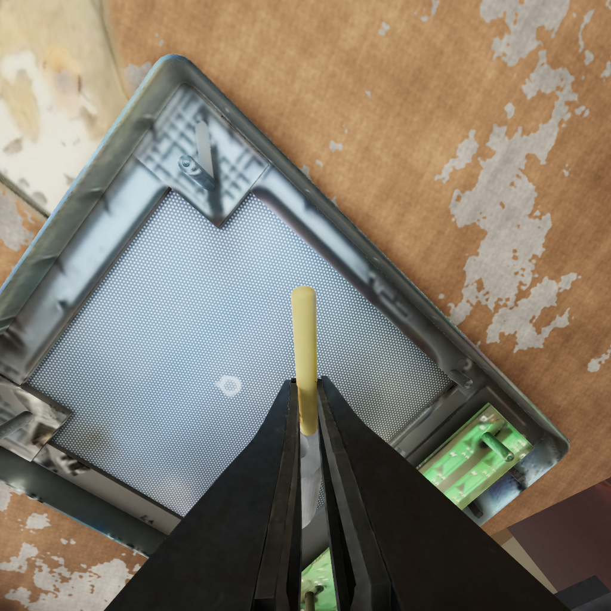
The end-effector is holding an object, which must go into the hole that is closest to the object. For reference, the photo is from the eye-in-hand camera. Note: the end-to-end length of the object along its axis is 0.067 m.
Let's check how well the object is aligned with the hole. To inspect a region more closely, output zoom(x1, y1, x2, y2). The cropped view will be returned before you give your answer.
zoom(230, 370, 350, 490)
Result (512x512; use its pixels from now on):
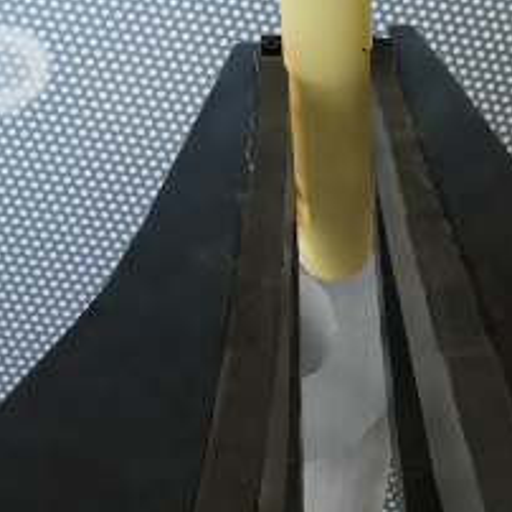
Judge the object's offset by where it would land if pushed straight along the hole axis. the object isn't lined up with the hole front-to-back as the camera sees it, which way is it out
forward, toward the camera
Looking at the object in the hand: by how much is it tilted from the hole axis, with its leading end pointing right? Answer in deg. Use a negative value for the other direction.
5.3
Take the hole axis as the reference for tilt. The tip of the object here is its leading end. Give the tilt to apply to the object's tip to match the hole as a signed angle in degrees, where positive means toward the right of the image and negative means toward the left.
-5.3°
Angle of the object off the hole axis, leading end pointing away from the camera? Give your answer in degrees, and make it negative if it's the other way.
1.4
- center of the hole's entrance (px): (280,323)
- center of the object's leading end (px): (334,256)
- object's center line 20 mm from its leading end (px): (329,117)
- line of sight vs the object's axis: 34.8 degrees
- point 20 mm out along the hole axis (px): (289,200)
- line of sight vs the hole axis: 32.8 degrees
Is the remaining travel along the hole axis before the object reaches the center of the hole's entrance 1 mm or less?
no
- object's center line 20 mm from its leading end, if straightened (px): (349,114)
